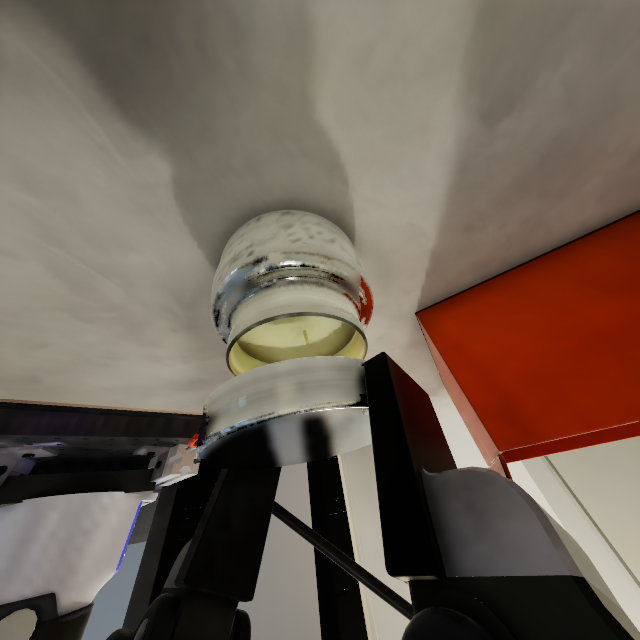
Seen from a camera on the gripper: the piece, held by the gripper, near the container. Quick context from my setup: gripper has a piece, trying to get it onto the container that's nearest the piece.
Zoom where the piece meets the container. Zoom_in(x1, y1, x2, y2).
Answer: zoom_in(170, 210, 430, 470)
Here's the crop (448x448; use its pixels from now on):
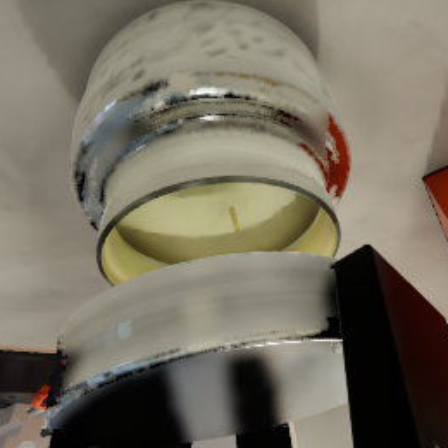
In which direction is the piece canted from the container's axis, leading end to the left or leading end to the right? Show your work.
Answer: Leading end at (229, 335)
10 mm back along its center line: (236, 388)
If it were straight, that would be at (234, 388)
The difference has a component of 1.6 px to the right
At about 5.35 px/mm, that's 1.6 / 5.35 = 0.3 mm
Its rear end leans asin(0.3 / 10) = 2° that way, so its leading end points to the left
Answer: left
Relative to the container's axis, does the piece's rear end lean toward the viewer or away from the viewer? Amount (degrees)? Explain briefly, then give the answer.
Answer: Leading end at (229, 335)
10 mm back along its center line: (236, 388)
If it were straight, that would be at (234, 388)
The difference has a component of 0.0 px away from the viewer
At about 1.41 px/mm, that's 0.0 / 1.41 = 0.0 mm
Its rear end leans asin(0.0 / 10) = 0° that way
Answer: 0°
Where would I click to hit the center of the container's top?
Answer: (224, 261)
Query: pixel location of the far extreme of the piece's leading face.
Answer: (233, 378)
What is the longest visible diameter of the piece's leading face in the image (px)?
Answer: 324
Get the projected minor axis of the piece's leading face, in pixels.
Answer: 127
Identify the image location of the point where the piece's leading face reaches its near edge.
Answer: (222, 252)
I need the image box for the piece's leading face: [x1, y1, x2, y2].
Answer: [58, 249, 378, 384]
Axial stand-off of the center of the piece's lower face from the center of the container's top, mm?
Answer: 18.9 mm
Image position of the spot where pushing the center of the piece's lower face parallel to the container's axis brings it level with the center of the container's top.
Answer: (222, 256)
